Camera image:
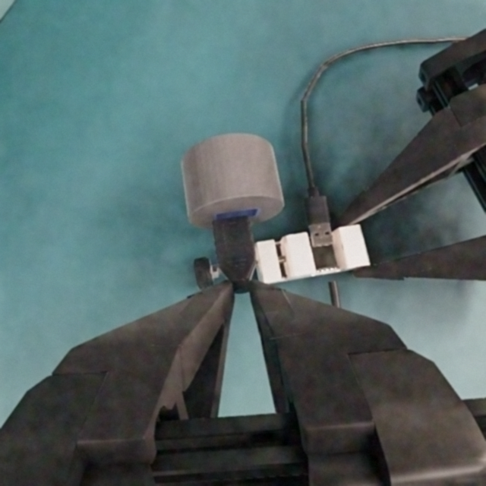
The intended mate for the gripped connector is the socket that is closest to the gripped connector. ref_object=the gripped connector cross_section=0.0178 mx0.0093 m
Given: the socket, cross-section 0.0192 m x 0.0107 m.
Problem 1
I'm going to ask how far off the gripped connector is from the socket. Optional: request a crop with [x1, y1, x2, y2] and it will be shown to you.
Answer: [160, 180, 290, 310]
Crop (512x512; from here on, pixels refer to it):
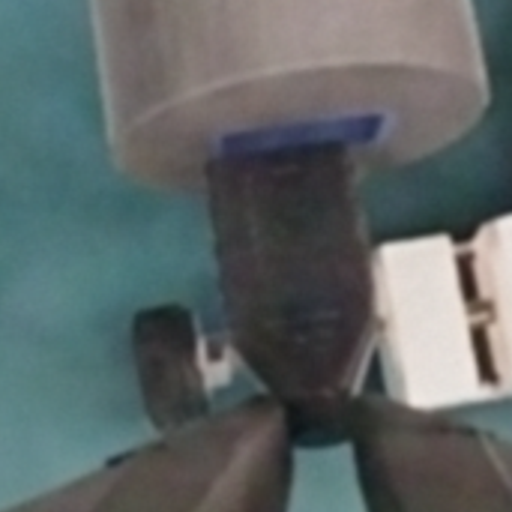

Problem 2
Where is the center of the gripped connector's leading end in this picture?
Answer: (275, 164)

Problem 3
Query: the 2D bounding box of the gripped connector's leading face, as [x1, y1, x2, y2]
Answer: [200, 134, 347, 192]

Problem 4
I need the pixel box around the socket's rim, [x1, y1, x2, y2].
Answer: [220, 111, 386, 163]

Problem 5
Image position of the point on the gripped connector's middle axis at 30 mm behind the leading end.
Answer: (314, 400)

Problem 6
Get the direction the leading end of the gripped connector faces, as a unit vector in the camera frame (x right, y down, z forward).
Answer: [-0.16, -0.90, 0.41]

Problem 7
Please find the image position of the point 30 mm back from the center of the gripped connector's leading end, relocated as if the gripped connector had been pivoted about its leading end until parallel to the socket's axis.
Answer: (315, 410)

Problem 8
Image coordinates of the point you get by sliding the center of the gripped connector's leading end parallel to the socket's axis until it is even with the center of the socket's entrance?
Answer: (274, 152)

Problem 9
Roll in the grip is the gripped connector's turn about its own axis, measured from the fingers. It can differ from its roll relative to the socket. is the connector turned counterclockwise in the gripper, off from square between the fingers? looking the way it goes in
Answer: no

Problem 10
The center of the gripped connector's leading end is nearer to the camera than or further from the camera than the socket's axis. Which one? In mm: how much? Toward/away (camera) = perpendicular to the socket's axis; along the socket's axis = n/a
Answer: further, 3.9 mm

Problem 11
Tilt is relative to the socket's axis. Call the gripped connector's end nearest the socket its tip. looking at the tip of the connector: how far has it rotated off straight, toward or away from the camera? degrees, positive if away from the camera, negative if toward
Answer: +11.1°

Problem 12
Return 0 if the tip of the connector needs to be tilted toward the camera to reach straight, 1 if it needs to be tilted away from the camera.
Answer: 0

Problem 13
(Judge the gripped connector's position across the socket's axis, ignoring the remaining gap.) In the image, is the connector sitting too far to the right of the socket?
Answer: No

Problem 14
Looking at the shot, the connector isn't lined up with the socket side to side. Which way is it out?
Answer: Left

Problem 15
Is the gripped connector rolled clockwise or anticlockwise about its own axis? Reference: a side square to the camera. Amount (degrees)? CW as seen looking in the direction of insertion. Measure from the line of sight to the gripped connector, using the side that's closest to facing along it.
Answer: clockwise, 2.2°
